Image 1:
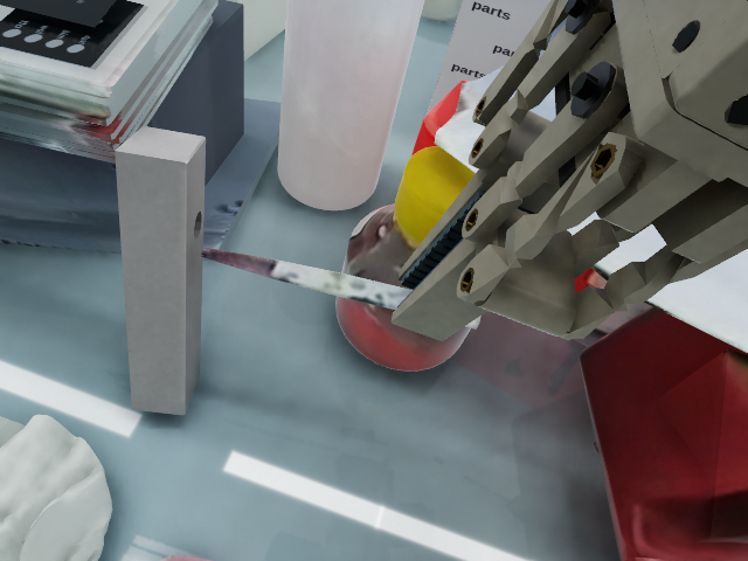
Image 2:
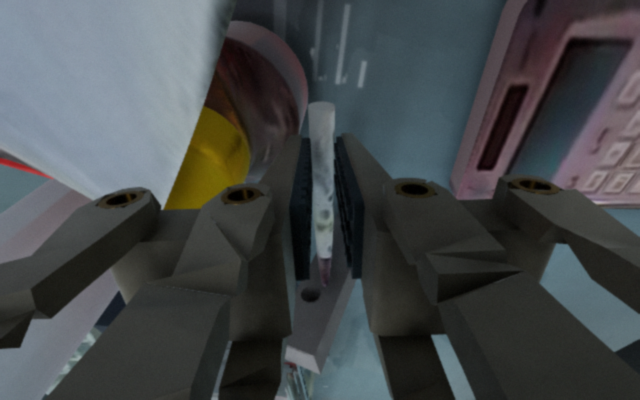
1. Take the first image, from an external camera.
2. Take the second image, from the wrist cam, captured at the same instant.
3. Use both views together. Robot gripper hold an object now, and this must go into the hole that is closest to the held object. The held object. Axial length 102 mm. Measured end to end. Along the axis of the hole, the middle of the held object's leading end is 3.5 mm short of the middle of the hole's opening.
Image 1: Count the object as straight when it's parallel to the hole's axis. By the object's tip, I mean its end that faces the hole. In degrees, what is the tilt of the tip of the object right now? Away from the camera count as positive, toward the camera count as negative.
+4°
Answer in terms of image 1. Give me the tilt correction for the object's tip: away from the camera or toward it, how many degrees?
Toward the camera, 4°
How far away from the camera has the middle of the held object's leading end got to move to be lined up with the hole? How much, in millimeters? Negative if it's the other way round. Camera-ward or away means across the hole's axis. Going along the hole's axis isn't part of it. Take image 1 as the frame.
2.5
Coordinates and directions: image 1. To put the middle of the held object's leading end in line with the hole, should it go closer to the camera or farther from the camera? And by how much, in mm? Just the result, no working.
Farther, 2.5 mm
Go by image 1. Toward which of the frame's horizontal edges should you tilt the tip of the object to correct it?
Toward the bottom edge
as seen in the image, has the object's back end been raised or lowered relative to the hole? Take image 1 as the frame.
it's been lowered.
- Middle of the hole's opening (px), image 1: (197, 226)
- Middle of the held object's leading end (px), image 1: (203, 252)
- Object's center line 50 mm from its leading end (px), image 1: (340, 284)
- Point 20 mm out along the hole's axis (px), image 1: (254, 234)
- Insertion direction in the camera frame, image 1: [-0.98, -0.14, -0.13]
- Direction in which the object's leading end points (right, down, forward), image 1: [-0.97, -0.23, -0.05]
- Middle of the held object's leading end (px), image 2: (325, 284)
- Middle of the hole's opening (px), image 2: (310, 293)
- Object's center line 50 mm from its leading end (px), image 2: (323, 219)
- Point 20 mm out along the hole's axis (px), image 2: (304, 272)
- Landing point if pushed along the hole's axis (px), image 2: (325, 287)
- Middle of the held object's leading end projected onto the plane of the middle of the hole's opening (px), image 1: (192, 250)
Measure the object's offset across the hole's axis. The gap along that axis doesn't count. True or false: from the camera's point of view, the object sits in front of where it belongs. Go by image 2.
False
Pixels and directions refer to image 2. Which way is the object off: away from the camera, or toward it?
away
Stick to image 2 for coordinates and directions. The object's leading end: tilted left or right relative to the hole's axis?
Left
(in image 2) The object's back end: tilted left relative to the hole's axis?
No
